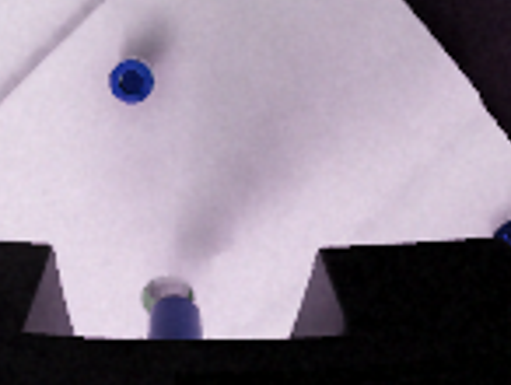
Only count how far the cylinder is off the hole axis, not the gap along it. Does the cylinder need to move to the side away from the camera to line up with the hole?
Yes

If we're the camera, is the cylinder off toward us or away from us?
toward us

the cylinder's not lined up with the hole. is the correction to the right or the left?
to the left

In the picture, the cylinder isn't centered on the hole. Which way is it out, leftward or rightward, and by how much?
Rightward, 2.4 mm

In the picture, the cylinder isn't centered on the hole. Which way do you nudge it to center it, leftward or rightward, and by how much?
Leftward, 2.4 mm
